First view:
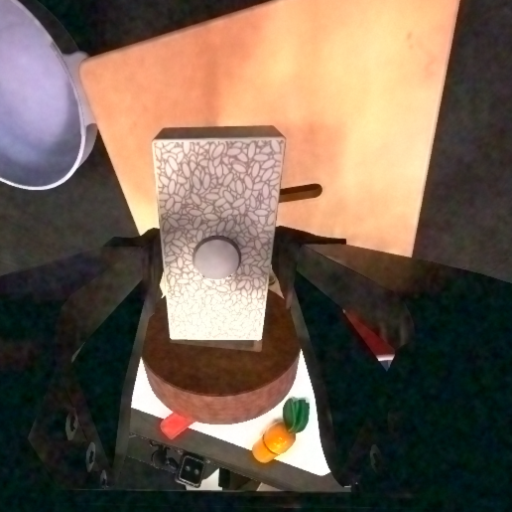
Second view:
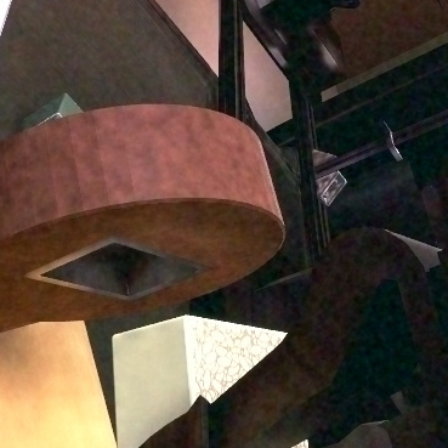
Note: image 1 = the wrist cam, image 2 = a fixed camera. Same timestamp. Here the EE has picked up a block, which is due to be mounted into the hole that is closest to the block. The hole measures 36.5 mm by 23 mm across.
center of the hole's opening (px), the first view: (218, 326)
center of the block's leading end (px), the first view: (215, 323)
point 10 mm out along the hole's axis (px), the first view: (217, 311)
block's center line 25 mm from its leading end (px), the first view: (216, 269)
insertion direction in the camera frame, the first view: [0.07, 0.74, 0.67]
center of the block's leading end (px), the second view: (203, 333)
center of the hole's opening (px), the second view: (122, 272)
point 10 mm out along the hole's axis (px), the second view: (129, 310)
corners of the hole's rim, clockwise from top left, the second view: (38, 275), (114, 242), (199, 269), (129, 296)
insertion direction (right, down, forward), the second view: [-0.15, -0.90, 0.40]
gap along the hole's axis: 22 mm
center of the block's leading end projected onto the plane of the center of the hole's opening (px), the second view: (183, 241)
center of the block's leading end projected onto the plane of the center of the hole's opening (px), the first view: (217, 357)
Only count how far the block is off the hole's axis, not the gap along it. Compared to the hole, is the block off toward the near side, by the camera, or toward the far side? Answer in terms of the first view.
Toward the near side, 20 mm.
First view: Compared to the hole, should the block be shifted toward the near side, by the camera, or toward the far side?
Toward the far side, 20 mm.
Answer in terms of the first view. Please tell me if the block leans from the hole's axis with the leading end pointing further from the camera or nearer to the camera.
nearer
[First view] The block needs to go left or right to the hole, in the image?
Right
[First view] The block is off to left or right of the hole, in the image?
Left
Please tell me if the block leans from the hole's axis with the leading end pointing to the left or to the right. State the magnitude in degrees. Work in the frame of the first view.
3.5° left
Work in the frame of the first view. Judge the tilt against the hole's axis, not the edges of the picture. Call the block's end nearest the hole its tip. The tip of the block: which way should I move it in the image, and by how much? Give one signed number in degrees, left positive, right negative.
-3.5°
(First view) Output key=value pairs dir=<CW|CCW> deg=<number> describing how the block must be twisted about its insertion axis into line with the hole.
dir=CW deg=10.1
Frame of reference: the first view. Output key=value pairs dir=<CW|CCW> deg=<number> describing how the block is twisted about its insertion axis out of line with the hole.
dir=CCW deg=10.1
